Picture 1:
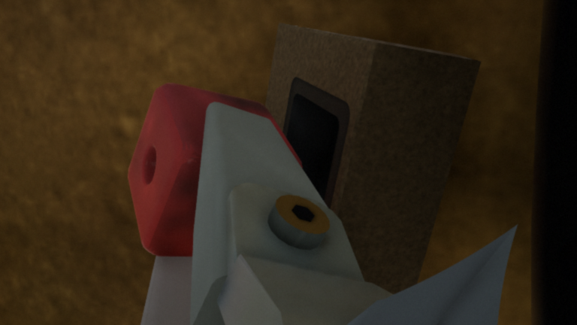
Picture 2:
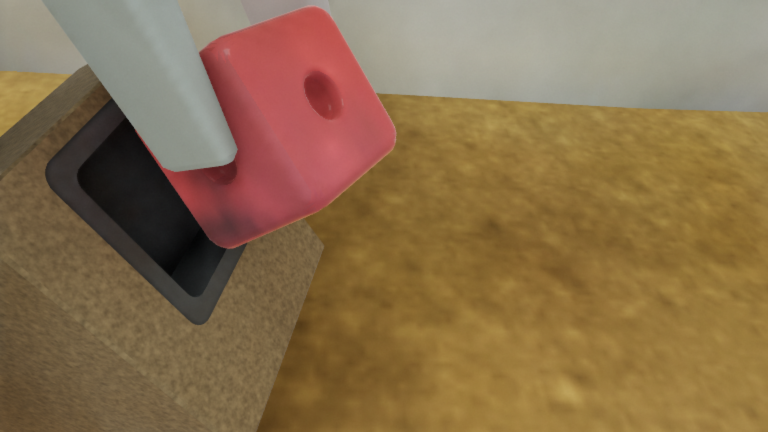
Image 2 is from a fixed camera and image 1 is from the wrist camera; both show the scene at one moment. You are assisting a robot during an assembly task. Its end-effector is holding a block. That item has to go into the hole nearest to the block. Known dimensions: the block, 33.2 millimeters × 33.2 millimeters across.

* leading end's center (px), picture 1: (263, 178)
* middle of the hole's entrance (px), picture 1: (303, 164)
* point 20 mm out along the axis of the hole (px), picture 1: (236, 159)
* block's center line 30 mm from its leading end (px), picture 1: (161, 166)
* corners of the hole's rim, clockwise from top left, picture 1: (294, 91), (341, 119), (313, 251), (275, 198)
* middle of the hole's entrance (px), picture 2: (179, 187)
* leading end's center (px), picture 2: (224, 157)
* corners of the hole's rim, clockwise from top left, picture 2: (162, 76), (255, 194), (197, 303), (70, 177)
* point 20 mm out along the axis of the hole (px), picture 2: (248, 163)
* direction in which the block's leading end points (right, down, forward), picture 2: [-0.73, 0.28, 0.62]
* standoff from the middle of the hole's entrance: 11.7 mm
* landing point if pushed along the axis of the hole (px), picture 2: (185, 171)
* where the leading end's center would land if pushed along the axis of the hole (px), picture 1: (301, 180)

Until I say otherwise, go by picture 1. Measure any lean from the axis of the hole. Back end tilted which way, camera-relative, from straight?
Toward the camera.

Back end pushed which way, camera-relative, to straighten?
Away from the camera.

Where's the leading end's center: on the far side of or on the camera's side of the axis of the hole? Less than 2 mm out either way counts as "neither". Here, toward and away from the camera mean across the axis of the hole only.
neither

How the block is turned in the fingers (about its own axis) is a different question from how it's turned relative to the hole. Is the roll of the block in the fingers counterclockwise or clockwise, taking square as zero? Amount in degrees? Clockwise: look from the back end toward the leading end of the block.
clockwise, 2°

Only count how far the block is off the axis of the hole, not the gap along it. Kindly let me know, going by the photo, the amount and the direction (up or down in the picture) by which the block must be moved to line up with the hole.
Up, 4.7 mm

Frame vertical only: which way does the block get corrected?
Toward the top

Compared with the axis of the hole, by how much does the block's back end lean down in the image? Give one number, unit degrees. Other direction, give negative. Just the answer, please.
-3

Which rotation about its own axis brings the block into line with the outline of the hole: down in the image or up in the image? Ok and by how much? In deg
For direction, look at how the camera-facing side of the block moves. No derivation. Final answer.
up, 18°

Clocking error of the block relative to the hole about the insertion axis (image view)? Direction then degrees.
CW 18 deg

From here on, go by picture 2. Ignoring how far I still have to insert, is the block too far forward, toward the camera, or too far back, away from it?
It's too far back.
